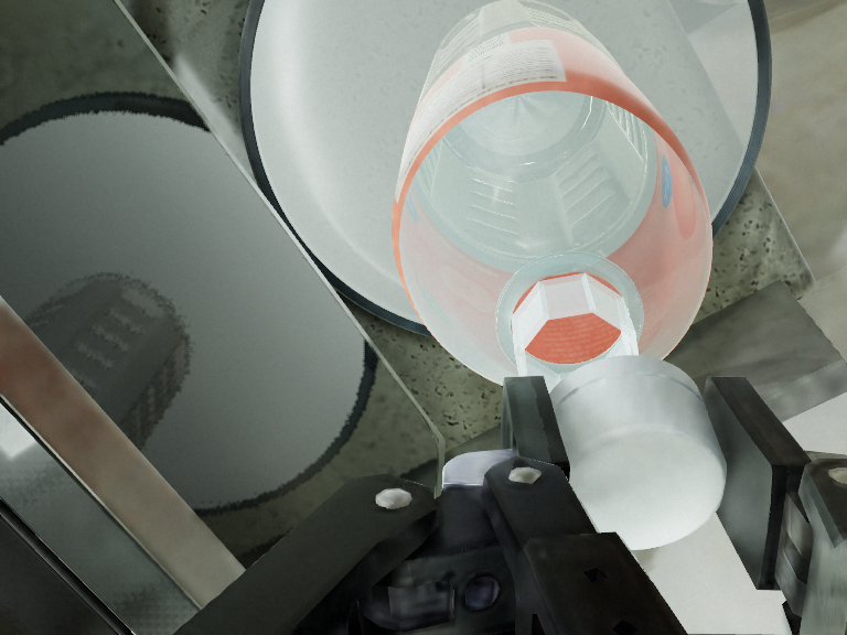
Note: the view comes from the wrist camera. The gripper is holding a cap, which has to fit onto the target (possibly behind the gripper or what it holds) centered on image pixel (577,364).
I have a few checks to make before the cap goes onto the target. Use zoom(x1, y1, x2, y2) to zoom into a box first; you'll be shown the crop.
zoom(380, 150, 760, 530)
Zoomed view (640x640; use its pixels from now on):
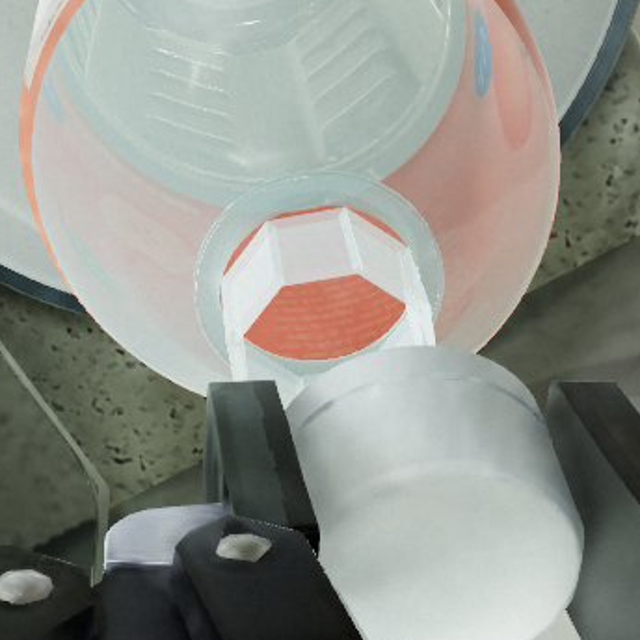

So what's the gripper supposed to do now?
Tilt the cap's rear end 10 degrees nearer to the camera, pivoting on its leading end. Shift the cap 6 mm to the left and 8 mm nearer to the camera. Then push it straight on.
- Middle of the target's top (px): [332, 360]
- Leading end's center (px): [405, 452]
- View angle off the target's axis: 28 degrees
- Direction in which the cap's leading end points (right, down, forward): [0.01, -0.56, 0.83]
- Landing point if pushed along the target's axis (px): [393, 408]
